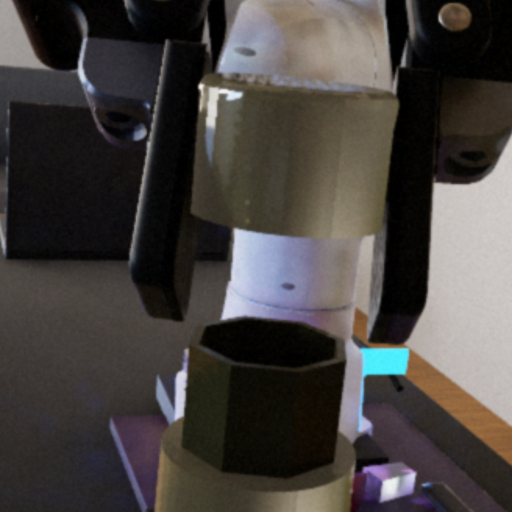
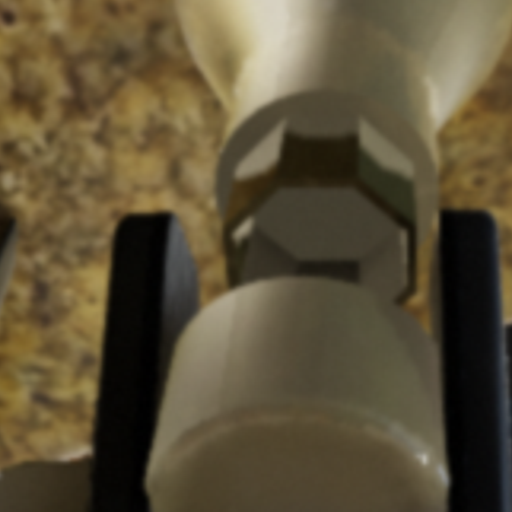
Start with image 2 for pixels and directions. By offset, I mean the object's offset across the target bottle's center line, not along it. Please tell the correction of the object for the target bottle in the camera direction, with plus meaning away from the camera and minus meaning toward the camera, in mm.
-5.1 mm
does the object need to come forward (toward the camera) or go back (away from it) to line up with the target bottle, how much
forward, 5.1 mm
